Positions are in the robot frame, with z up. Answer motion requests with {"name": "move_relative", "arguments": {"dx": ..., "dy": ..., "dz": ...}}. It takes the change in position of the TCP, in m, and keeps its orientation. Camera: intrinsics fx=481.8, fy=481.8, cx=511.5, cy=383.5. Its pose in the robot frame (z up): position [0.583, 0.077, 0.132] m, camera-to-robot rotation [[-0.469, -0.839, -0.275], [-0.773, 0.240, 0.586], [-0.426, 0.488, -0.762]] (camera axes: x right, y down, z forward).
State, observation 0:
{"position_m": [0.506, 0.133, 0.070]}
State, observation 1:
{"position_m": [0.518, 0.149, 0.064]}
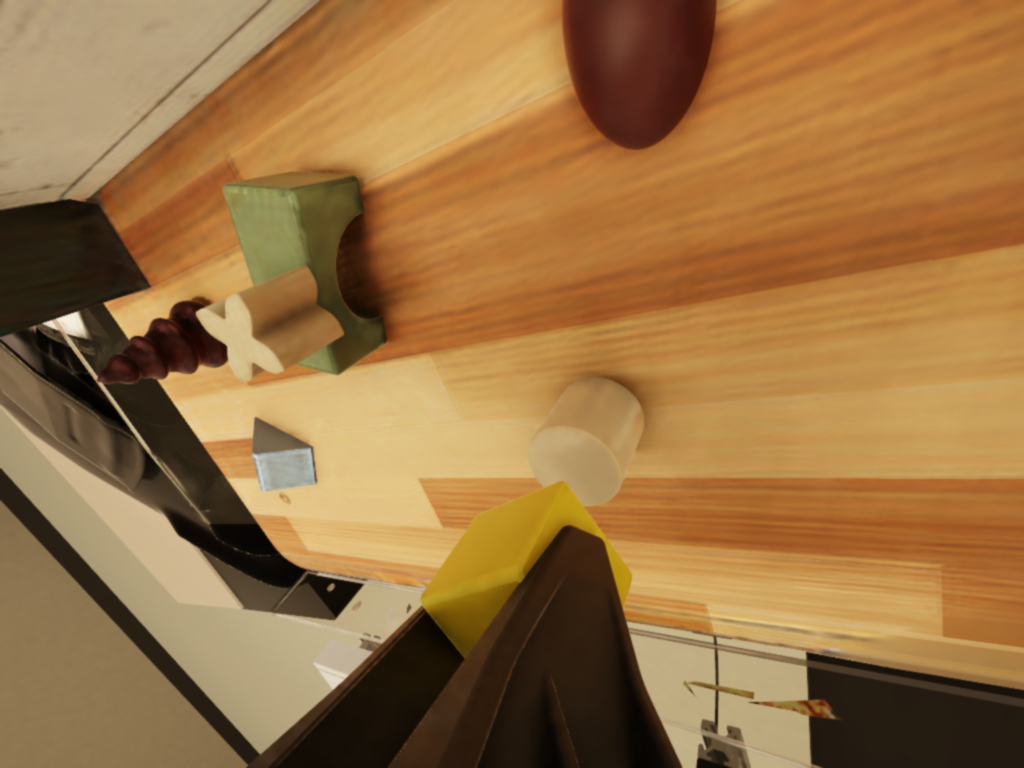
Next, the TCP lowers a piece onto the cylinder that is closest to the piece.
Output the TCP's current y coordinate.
0.149
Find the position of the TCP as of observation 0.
[0.506, 0.133, 0.070]
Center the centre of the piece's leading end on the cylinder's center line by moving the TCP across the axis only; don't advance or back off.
{"name": "move_relative", "arguments": {"dx": 0.003, "dy": 0.003, "dz": 0.000}}
